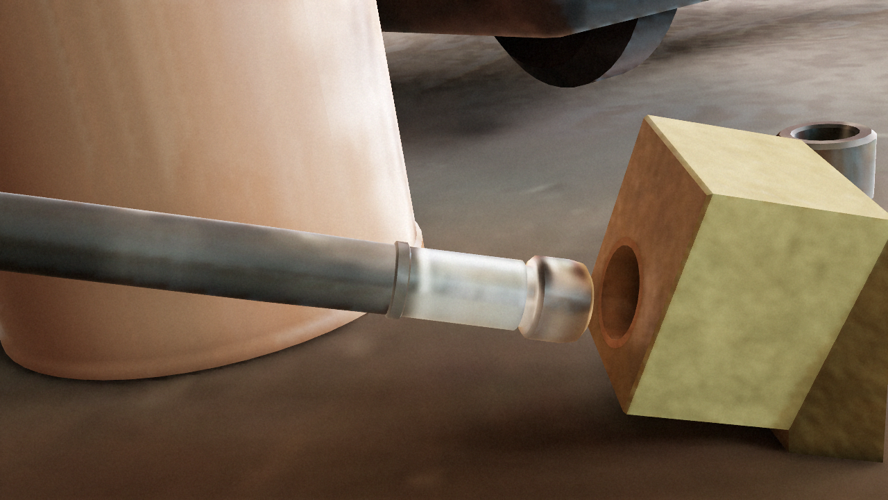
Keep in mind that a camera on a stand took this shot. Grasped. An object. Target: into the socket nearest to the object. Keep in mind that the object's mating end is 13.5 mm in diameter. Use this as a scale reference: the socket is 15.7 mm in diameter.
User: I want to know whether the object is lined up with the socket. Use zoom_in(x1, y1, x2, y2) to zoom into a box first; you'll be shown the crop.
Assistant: zoom_in(220, 0, 720, 500)
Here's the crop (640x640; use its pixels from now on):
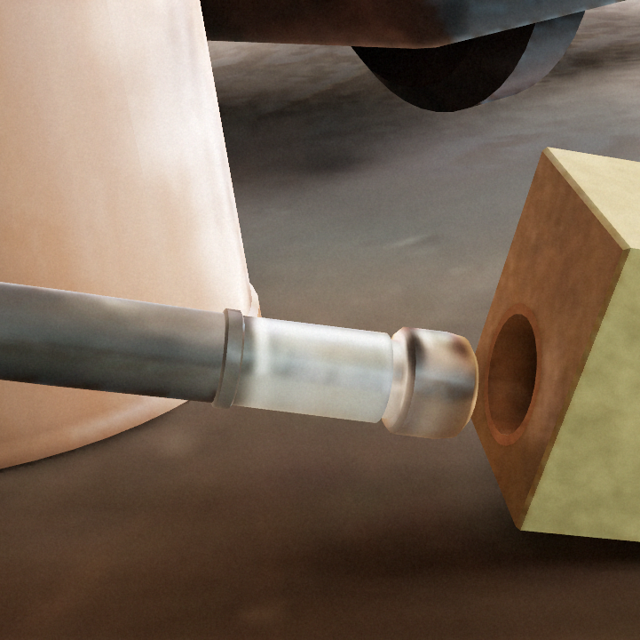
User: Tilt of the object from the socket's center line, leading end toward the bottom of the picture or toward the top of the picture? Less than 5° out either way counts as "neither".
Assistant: neither
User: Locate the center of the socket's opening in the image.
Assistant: (511, 374)
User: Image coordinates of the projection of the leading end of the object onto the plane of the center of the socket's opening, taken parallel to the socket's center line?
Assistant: (513, 394)
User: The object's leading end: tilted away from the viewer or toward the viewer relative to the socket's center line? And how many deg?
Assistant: 0°
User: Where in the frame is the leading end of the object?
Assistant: (463, 388)
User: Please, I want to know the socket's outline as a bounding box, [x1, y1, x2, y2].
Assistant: [487, 313, 536, 435]
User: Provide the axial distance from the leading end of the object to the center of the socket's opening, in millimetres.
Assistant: 6.8 mm
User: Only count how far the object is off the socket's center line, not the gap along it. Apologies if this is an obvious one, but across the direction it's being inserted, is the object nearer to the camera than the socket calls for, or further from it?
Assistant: nearer
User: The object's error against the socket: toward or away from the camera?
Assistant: Toward
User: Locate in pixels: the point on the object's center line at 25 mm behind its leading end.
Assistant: (270, 364)
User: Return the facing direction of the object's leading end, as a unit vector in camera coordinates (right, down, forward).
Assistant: [0.98, 0.13, 0.18]
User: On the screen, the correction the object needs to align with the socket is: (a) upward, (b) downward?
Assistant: (a) upward
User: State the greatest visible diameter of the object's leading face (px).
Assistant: 103 px
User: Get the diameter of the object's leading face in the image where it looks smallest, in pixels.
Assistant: 36 px
